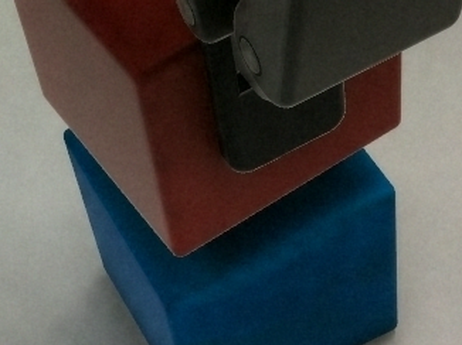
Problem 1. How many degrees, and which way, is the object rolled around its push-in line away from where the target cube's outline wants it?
7° counterclockwise.
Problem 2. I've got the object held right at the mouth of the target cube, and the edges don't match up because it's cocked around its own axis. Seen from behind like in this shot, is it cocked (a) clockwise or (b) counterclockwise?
b
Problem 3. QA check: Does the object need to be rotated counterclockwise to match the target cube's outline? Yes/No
No
